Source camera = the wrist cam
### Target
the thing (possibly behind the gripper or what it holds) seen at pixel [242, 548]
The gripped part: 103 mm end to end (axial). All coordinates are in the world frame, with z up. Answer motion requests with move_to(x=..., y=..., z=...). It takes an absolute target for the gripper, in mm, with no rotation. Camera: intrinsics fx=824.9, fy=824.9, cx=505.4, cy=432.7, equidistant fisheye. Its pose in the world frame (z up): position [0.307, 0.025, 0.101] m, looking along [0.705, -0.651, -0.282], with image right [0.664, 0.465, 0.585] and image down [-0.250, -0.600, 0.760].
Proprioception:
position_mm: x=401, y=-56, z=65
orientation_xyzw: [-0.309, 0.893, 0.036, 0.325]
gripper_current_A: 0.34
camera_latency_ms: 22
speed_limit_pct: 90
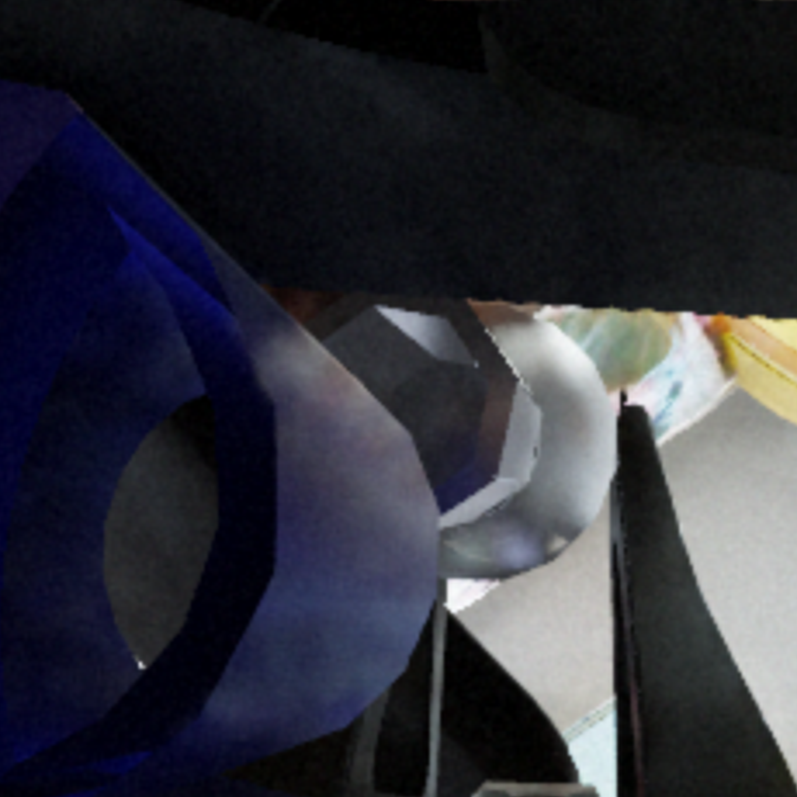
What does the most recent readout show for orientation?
[-0.309, 0.893, 0.036, 0.325]

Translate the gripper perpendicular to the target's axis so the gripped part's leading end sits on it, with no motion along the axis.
move_to(x=395, y=-62, z=69)
